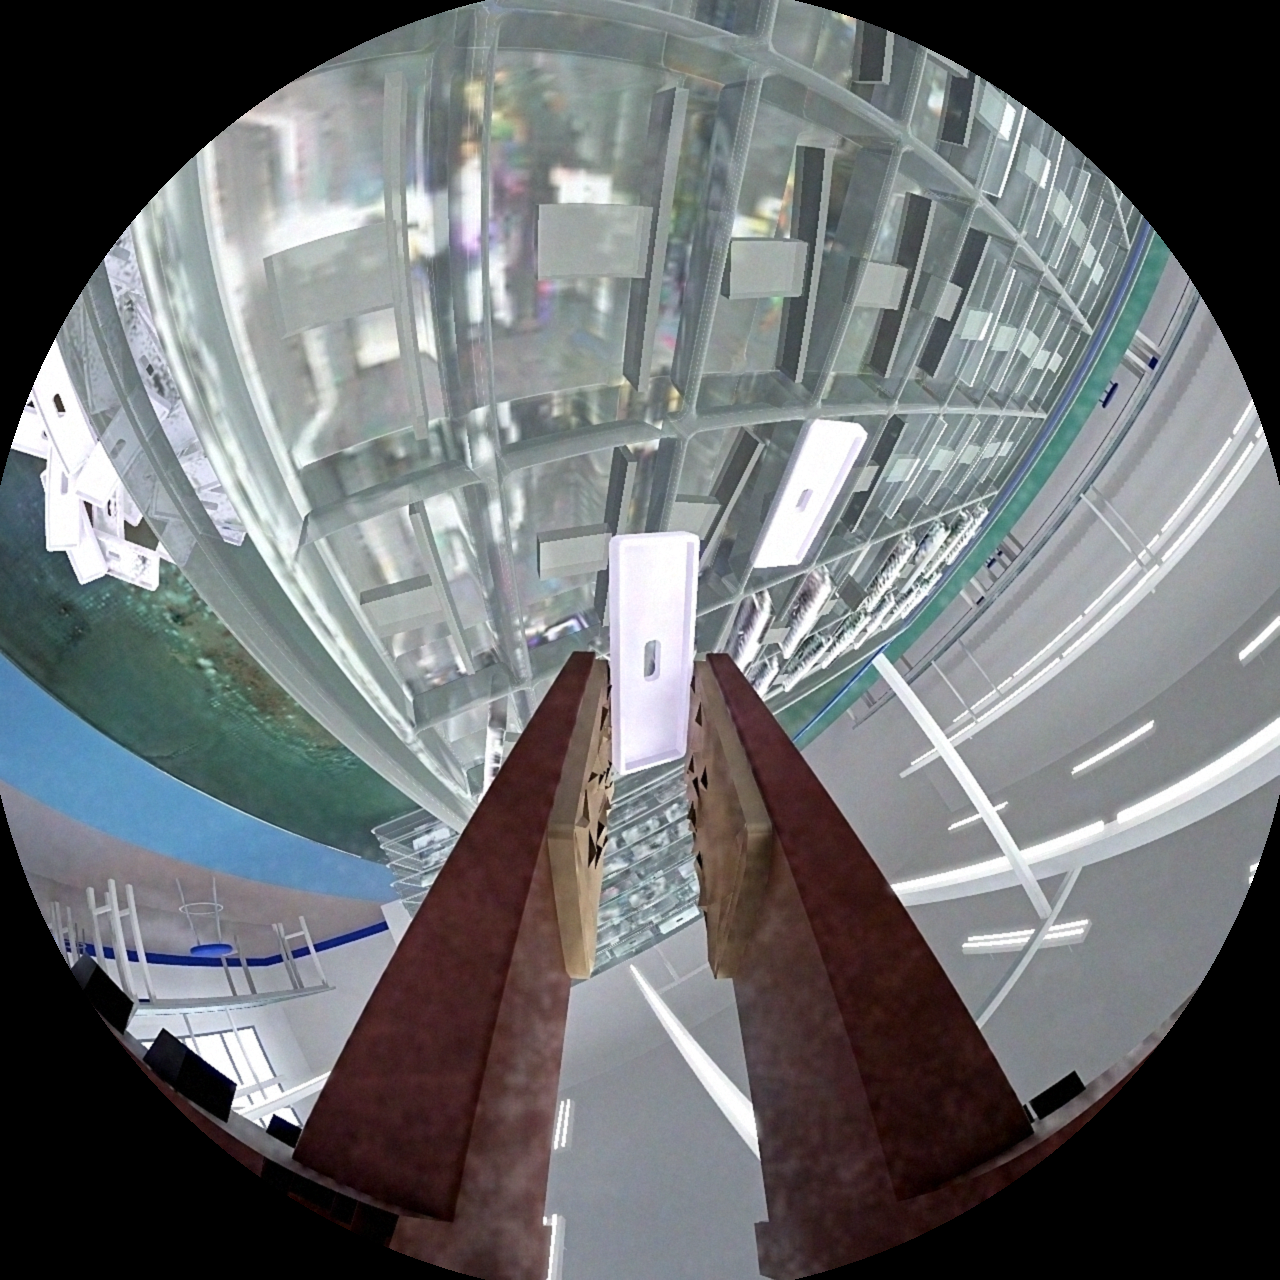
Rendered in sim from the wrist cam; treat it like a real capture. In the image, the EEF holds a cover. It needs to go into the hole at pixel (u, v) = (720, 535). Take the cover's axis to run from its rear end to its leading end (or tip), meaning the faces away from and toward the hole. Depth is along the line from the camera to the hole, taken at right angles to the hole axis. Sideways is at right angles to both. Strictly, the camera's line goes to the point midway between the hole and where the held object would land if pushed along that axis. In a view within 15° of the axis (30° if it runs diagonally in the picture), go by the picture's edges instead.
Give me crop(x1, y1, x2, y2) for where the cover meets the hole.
crop(340, 360, 930, 950)
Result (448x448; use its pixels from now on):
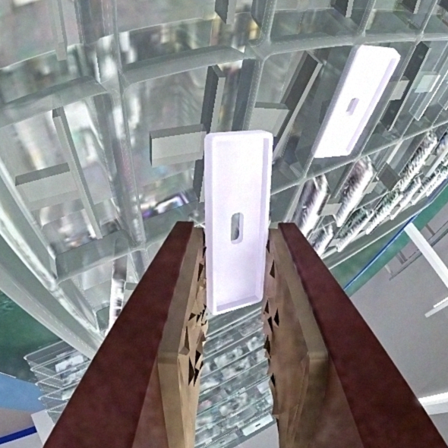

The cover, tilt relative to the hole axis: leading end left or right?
left

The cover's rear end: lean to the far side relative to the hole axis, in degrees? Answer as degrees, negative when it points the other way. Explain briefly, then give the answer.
If it were straight, the cover would be seen about 66° from end-on
It's seen about 36° from end-on
Its rear end leans 66 - 36 = 30° to the near side, so its leading end points to the far side
Answer: -30

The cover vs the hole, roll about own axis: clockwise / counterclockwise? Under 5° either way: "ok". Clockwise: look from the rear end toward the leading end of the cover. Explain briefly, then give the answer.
Across its leading end, its midline runs from [231, 301] to [235, 130]
Matched to the hole, that would run from [245, 295] to [217, 133]
So it's rolled about 11° clockwise
Answer: clockwise

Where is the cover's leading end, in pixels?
[233, 225]

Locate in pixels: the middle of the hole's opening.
[289, 133]

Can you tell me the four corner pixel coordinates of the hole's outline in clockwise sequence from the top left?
[266, 56], [355, 45], [301, 179], [234, 206]

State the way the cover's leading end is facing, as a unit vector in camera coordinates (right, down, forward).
[-0.44, -0.35, 0.83]

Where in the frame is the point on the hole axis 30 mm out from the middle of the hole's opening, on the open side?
[382, 244]

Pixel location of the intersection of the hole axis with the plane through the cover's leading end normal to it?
[320, 168]

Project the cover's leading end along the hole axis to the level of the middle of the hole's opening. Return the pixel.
[207, 185]
